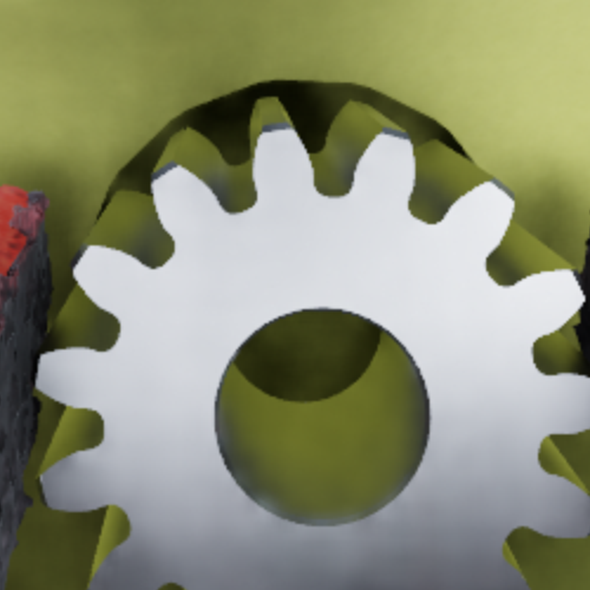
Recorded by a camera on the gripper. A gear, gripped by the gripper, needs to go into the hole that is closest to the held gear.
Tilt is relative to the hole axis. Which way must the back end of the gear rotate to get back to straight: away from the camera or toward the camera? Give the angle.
Away from the camera, 11°

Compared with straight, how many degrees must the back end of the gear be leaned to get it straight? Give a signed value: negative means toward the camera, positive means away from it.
+11°

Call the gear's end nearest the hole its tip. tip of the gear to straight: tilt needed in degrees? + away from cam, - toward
-11°
